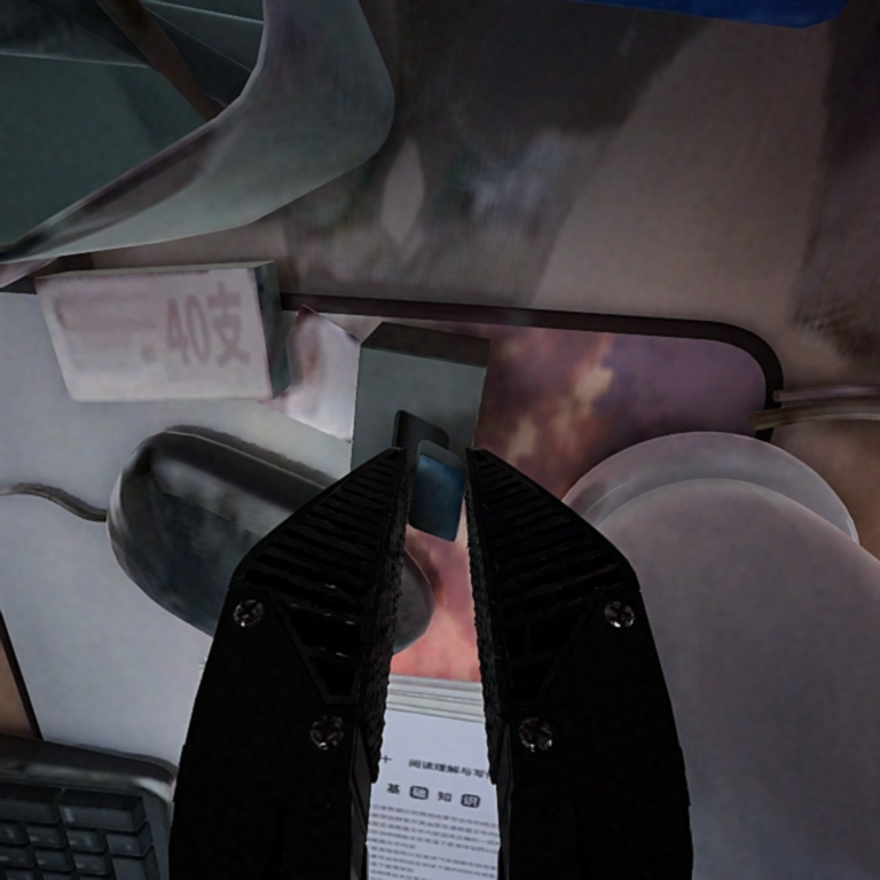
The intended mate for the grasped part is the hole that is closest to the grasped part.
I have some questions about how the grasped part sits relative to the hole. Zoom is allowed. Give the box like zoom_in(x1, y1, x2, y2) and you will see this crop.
zoom_in(360, 360, 550, 550)
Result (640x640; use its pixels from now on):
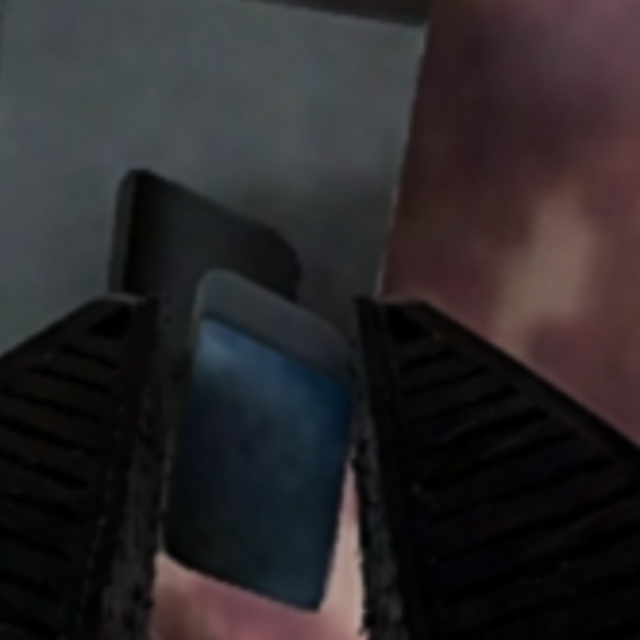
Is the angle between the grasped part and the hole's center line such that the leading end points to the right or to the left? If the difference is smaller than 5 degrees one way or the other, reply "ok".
ok
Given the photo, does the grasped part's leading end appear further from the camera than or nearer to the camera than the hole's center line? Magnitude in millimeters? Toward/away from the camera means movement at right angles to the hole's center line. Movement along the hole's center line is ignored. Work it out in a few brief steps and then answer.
Leading end at (264, 403), hole at (201, 318)
Gap along the axis ≈ 15.4 mm
Pushed straight in, it lands at (284, 317)
Its miss has a component of 23.8 px nearer to the camera
Scale that way ≈ 10.64 px/mm
Offset = 23.8 / 10.64 = 2.2 mm
=> nearer, 2.2 mm
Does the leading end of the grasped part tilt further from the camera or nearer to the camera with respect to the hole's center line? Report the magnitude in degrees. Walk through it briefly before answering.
If it were straight, the grasped part would be seen about 29° from end-on
It's seen about 17° from end-on
Its back end leans 29 - 17 = 12° nearer to the camera, so its leading end points further from the camera
=> further, 12 degrees
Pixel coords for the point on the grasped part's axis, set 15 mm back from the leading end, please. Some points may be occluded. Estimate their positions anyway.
(261, 467)
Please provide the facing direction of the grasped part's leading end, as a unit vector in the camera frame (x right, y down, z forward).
[0.01, -0.23, 0.97]
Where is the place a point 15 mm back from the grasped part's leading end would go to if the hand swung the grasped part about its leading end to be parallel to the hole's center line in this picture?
(239, 504)
